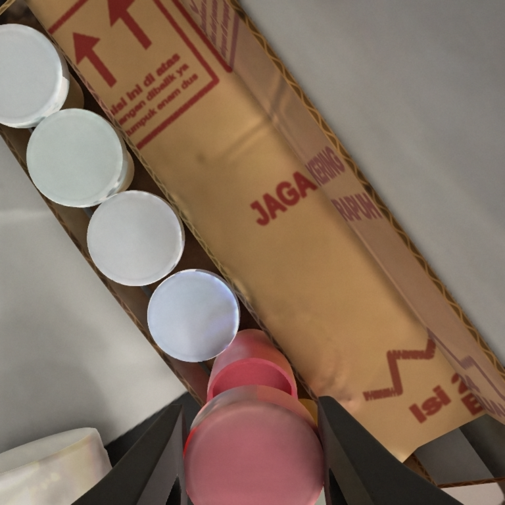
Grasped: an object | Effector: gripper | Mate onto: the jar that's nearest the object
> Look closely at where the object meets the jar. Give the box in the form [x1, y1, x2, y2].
[160, 275, 390, 505]
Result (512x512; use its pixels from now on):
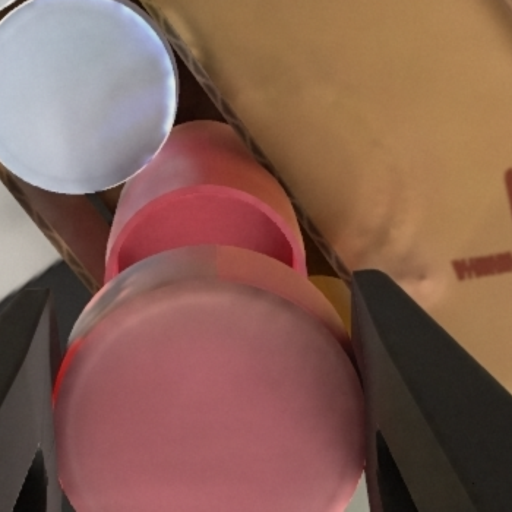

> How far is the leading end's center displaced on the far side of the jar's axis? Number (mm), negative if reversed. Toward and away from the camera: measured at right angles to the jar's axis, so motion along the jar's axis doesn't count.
+2.3

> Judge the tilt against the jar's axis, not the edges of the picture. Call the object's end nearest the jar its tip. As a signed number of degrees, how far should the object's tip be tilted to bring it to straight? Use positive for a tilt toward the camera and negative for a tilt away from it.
-3°

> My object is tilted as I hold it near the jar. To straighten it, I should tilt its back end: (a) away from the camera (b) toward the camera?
b

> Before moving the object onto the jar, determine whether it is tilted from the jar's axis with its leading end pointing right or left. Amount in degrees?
0°

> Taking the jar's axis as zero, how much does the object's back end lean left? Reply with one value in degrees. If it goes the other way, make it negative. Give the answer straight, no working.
0

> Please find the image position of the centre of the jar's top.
[206, 285]

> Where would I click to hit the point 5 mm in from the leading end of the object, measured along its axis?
[209, 412]

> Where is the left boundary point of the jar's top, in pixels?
[103, 288]

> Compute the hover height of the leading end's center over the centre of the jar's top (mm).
23.9 mm

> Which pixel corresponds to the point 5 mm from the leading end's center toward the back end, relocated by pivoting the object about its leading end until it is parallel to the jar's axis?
[209, 409]

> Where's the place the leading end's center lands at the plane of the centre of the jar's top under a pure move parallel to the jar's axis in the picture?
[206, 303]
